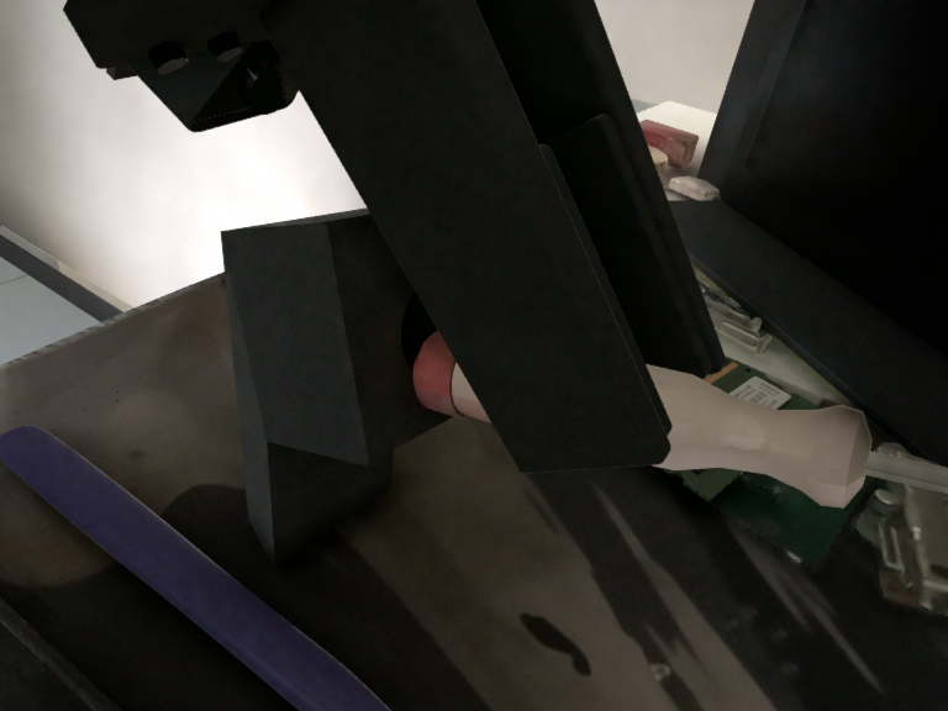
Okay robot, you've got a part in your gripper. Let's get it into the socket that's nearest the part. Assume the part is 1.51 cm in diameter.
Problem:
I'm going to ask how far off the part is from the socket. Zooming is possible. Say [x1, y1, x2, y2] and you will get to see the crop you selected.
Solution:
[270, 180, 690, 600]
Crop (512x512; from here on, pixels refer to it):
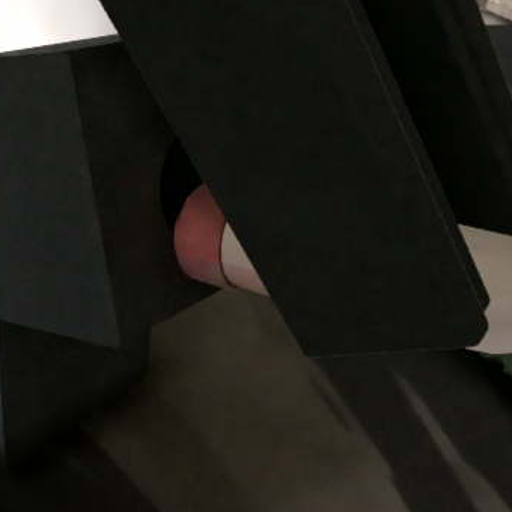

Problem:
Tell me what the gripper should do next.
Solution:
Tilt the part's rear end 5° up in the image and 5° toward the camera, pivoting on its leading end. Shift the part 6.5 mm up in the image. Then guide it straight in.
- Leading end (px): (199, 228)
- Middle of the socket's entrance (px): (205, 185)
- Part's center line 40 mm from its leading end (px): (459, 285)
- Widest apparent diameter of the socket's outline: 131 px
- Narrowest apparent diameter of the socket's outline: 86 px
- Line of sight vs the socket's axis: 49°
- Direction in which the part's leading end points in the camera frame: [-0.82, -0.16, 0.55]
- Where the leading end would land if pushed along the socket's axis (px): (196, 228)
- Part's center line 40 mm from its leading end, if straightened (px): (453, 255)
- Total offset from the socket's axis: 6.6 mm
